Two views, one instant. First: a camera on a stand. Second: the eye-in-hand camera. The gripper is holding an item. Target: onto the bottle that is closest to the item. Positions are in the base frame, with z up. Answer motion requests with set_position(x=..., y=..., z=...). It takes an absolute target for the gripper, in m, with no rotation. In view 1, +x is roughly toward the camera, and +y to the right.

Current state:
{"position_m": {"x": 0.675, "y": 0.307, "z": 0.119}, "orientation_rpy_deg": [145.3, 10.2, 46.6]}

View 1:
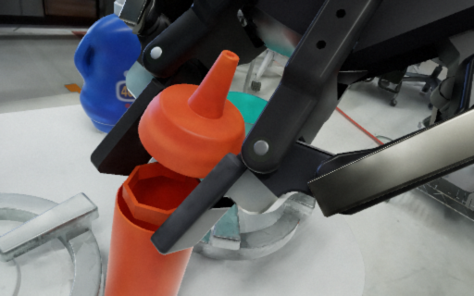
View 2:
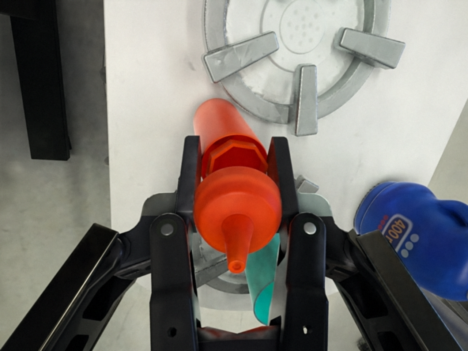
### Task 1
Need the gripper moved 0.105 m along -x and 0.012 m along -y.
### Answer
set_position(x=0.570, y=0.295, z=0.119)
